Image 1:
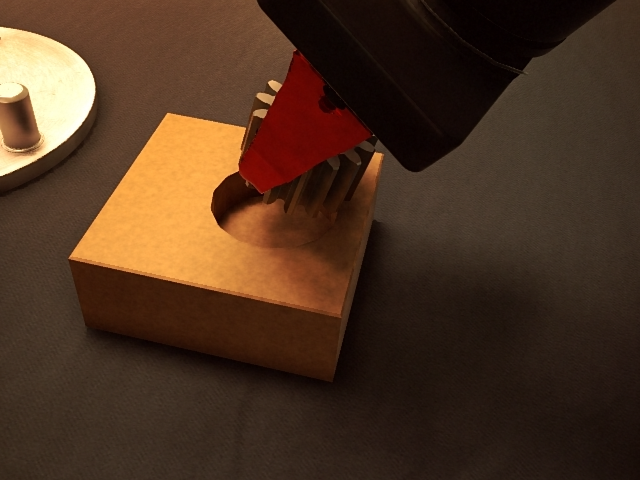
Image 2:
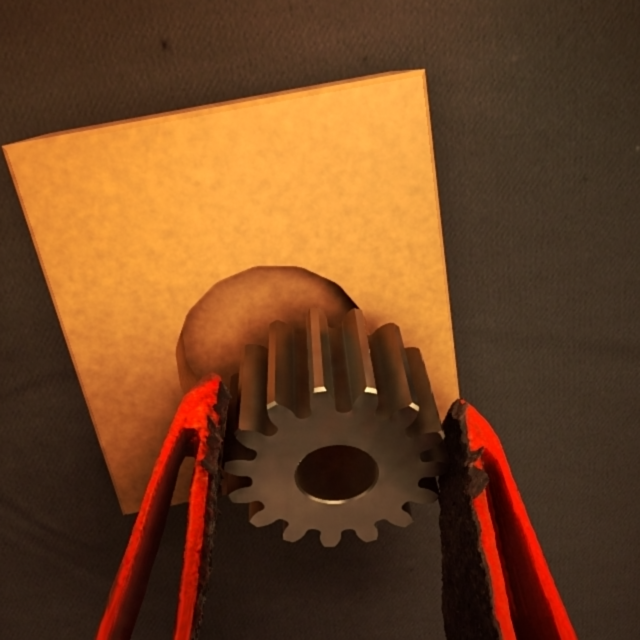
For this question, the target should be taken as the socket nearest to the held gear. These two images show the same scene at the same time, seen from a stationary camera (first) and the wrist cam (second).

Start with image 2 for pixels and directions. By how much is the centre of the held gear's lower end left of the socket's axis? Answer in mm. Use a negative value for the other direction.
-10.5

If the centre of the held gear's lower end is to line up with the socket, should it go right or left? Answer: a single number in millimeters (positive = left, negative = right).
10.5

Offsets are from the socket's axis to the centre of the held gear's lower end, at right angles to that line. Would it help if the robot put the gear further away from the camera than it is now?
No

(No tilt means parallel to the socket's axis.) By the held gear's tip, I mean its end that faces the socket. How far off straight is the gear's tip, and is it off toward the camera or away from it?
14°, toward the camera
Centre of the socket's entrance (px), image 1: [275, 203]
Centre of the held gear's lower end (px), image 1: [297, 170]
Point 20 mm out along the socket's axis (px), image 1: [276, 157]
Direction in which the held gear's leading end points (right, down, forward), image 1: [-0.28, 0.58, 0.76]
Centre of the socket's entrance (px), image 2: [275, 360]
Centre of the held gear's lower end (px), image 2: [329, 387]
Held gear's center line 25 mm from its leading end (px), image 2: [336, 474]
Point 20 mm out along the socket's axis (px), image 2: [279, 400]
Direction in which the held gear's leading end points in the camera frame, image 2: [-0.04, -0.56, 0.82]
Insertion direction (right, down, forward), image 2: [-0.10, -0.34, 0.94]
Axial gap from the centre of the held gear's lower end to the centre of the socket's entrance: 8.1 mm
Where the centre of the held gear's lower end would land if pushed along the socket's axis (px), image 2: [325, 372]
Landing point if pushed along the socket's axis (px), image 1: [296, 187]

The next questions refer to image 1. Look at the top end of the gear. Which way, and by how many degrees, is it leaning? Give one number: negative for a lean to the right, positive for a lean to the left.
-12°

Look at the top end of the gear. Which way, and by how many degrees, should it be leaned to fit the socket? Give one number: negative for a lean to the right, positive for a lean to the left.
+12°

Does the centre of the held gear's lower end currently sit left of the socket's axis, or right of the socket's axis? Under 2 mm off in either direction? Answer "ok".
Right

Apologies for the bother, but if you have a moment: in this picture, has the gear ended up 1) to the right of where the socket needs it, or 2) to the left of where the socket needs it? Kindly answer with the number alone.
1
